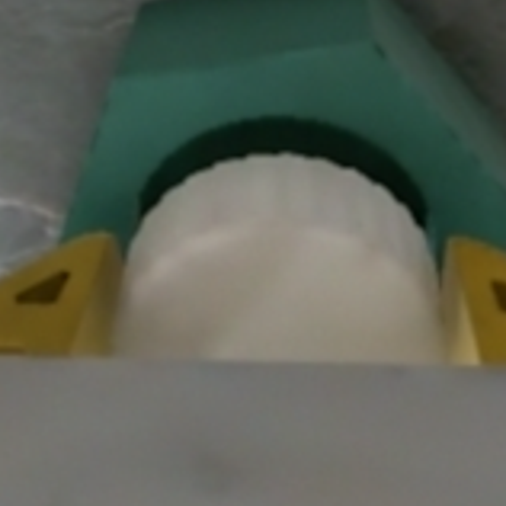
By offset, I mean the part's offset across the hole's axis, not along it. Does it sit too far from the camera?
Yes.

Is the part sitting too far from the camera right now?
Yes

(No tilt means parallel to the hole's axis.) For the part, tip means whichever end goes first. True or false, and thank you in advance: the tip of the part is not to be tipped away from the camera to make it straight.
True

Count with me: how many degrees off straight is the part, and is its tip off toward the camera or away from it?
3 degrees, away from the camera.
